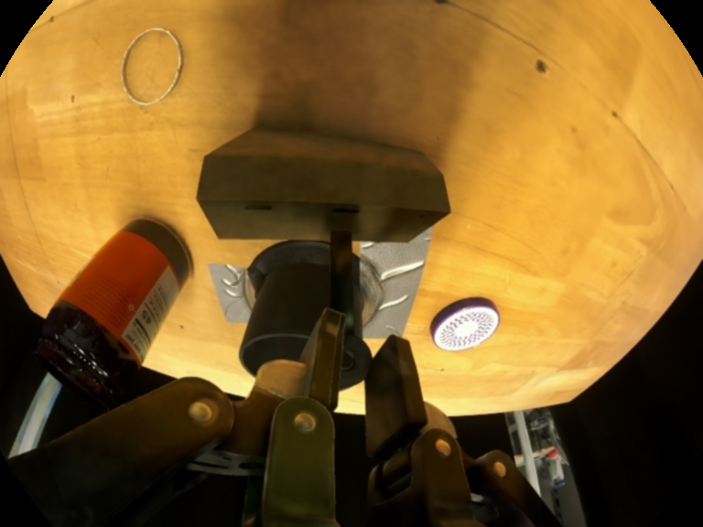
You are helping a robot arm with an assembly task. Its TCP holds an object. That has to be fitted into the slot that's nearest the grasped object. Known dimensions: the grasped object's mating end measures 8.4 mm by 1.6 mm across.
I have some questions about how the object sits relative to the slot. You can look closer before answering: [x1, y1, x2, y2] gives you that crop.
[310, 200, 450, 340]
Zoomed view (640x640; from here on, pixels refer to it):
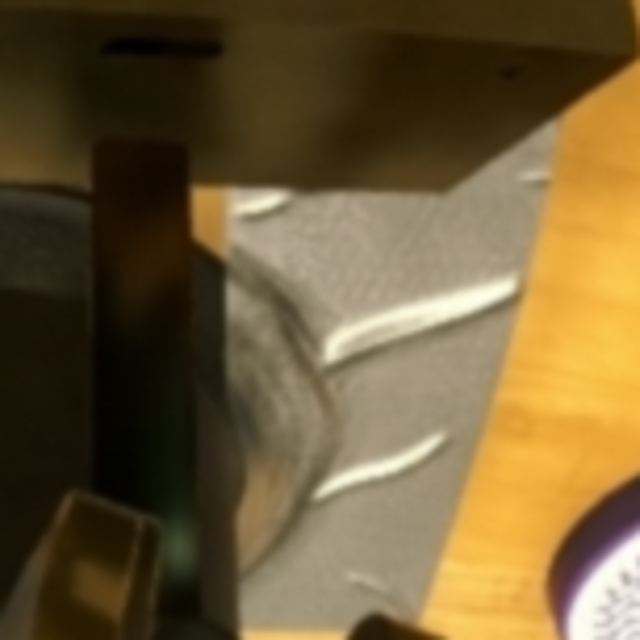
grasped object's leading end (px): (140, 138)
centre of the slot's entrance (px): (163, 47)
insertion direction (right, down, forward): [-0.06, -0.97, 0.23]
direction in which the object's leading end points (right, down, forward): [-0.03, -0.99, 0.13]
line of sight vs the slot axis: 66°
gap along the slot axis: 8 mm
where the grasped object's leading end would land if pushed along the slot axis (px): (136, 50)
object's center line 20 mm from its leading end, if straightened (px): (154, 383)
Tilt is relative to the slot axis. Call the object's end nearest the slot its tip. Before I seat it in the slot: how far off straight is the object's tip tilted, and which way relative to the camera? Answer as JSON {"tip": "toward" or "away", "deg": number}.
{"tip": "toward", "deg": 6}
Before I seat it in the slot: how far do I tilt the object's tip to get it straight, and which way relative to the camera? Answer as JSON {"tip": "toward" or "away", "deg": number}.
{"tip": "away", "deg": 6}
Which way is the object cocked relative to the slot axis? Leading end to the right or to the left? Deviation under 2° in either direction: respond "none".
none
